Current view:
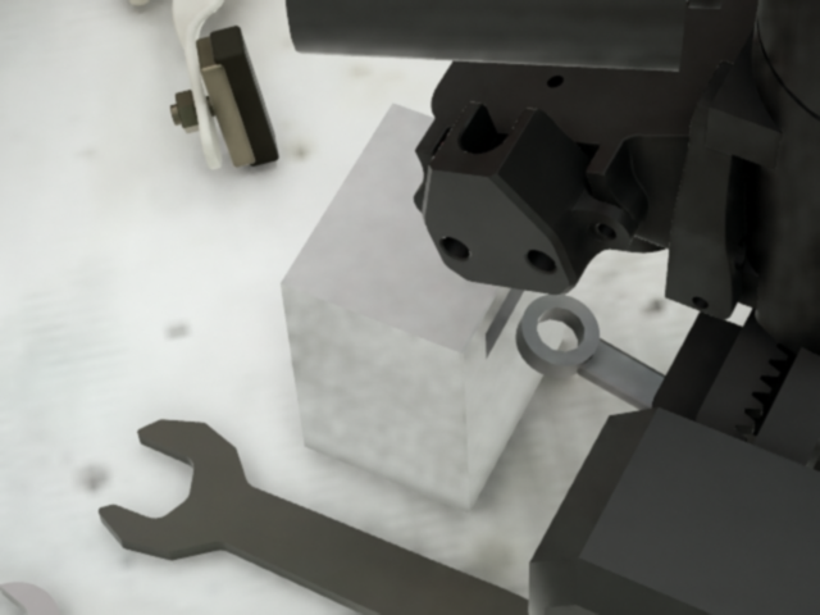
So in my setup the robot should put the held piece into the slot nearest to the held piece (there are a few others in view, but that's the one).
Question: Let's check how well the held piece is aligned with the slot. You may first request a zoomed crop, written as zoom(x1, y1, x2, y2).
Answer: zoom(390, 190, 690, 490)
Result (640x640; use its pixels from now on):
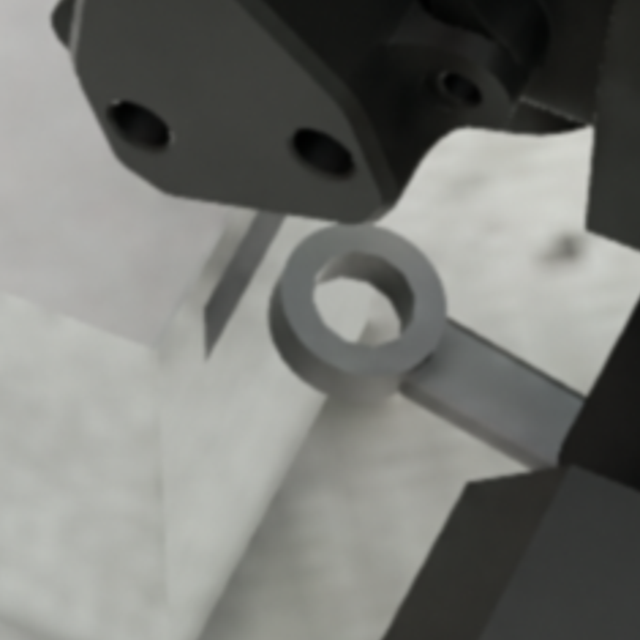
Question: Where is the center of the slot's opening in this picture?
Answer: (250, 254)
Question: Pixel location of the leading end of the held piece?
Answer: (283, 269)
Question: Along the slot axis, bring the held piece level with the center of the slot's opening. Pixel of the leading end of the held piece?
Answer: (248, 256)
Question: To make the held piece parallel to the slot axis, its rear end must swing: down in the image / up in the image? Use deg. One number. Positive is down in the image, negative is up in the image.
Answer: -8
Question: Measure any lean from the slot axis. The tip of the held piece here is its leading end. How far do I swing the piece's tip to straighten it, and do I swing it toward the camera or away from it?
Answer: 12°, away from the camera
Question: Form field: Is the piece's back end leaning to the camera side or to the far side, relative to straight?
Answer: The back end leans 12° to the far side.
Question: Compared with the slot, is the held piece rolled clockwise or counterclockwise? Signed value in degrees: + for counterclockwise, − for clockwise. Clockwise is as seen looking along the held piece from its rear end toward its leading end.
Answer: -1
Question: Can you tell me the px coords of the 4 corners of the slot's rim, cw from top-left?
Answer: (294, 146), (294, 202), (205, 362), (204, 307)
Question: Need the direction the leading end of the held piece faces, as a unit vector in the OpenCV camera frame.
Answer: [-0.87, -0.49, 0.07]
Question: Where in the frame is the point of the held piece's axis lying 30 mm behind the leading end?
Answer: (538, 412)
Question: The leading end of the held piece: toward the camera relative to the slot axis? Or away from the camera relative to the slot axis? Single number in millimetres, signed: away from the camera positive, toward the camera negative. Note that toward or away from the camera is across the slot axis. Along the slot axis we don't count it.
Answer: -0.3
